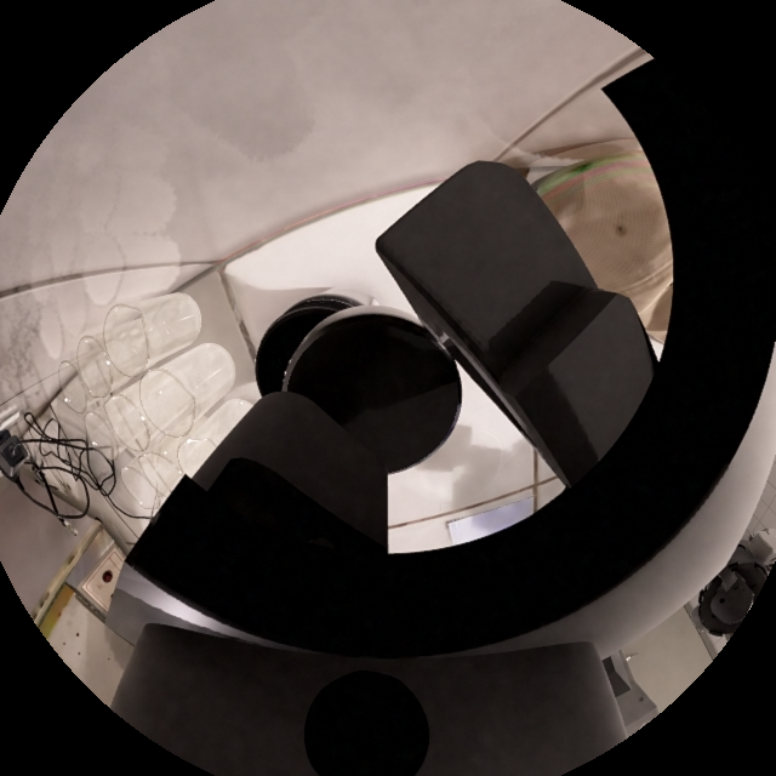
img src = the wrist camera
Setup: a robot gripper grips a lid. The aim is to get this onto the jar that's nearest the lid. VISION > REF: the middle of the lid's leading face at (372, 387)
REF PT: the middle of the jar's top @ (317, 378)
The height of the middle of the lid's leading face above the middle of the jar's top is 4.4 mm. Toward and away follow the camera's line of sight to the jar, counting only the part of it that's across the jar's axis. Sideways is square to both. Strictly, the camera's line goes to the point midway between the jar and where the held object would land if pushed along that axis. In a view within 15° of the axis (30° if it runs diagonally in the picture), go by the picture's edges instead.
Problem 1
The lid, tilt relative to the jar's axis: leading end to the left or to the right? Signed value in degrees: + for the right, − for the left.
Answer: -3.5
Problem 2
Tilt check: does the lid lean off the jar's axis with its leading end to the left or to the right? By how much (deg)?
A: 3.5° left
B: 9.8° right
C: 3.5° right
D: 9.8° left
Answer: A
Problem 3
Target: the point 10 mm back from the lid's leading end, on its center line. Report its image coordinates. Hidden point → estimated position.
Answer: (372, 399)
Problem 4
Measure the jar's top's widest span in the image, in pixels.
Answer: 136
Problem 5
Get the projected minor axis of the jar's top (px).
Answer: 126
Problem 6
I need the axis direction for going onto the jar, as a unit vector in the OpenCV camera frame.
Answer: [-0.01, -0.39, 0.92]
